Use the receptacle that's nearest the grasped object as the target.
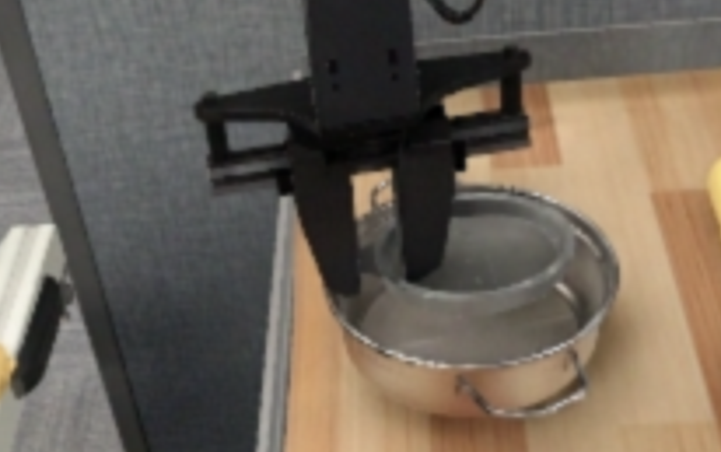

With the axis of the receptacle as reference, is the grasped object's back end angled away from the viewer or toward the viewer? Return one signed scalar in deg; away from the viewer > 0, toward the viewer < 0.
6
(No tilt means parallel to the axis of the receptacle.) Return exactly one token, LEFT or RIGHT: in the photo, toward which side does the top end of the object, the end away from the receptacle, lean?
LEFT
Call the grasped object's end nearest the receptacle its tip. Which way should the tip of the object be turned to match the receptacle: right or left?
Left
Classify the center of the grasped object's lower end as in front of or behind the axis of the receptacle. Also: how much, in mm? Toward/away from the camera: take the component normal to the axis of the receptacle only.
In front, 5 mm
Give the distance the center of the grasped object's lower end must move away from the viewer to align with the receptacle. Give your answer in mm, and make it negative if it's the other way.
5
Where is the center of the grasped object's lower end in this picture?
(473,263)
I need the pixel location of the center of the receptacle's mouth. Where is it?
(467,267)
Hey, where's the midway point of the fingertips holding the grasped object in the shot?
(381,272)
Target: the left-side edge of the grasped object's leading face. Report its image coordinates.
(380,268)
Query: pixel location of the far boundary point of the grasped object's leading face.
(473,215)
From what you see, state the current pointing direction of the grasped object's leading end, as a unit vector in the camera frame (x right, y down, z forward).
[0.17, 0.78, 0.60]
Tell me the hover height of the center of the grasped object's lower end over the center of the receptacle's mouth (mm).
6 mm
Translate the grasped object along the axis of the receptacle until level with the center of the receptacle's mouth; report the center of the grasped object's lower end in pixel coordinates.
(473,277)
